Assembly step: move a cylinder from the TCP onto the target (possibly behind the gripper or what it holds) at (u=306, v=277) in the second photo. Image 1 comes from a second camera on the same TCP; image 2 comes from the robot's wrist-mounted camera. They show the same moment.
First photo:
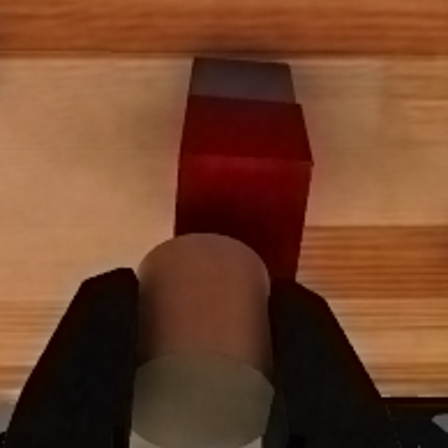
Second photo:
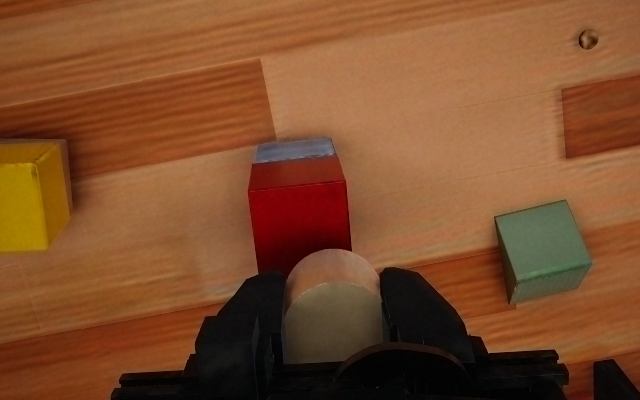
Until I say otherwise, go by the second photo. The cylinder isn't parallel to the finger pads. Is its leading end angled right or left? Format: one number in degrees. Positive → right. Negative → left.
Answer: -4
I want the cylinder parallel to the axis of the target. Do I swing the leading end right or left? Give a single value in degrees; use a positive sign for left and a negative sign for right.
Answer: -1
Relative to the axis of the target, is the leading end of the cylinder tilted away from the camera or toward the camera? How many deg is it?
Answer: 5° away
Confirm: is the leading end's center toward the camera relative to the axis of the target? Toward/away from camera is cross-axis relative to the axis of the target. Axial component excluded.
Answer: No
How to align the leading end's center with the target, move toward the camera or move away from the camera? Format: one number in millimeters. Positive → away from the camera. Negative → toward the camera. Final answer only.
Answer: -3.2
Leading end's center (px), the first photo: [202, 280]
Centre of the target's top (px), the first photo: [234, 269]
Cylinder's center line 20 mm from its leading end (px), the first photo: [195, 358]
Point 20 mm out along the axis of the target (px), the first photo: [233, 334]
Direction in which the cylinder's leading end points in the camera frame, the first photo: [0.00, -0.47, 0.88]
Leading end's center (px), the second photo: [332, 294]
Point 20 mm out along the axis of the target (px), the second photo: [309, 306]
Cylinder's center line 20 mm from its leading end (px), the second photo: [338, 319]
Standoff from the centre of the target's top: 8.0 mm
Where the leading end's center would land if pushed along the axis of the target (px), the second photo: [330, 283]
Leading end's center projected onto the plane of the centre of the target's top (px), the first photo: [204, 257]
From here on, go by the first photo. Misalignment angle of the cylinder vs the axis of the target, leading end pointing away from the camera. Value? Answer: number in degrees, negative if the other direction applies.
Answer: -5
